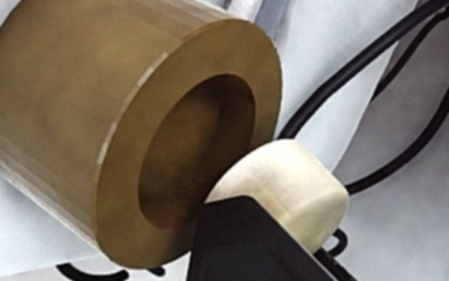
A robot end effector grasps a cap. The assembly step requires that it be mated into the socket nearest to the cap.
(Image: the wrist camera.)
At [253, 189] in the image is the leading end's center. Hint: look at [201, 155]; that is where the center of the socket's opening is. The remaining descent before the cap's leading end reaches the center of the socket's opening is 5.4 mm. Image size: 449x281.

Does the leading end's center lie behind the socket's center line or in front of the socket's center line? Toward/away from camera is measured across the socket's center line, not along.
behind
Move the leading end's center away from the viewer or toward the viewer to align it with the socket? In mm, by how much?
toward, 18.0 mm
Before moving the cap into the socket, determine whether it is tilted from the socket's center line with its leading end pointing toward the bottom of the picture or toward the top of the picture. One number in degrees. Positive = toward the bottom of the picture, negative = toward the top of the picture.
-16
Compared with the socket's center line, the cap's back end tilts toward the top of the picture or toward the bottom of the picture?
down
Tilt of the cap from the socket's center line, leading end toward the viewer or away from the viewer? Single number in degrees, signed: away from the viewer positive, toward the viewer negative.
+1
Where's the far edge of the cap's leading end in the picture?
[275, 203]
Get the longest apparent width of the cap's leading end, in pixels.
131 px
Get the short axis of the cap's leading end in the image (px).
57 px
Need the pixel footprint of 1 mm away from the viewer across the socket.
2.6
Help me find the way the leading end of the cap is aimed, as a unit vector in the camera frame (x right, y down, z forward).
[-0.59, -0.69, 0.41]
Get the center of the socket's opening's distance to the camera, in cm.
11.6 cm
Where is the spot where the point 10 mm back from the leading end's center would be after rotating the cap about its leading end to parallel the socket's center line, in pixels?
[288, 210]
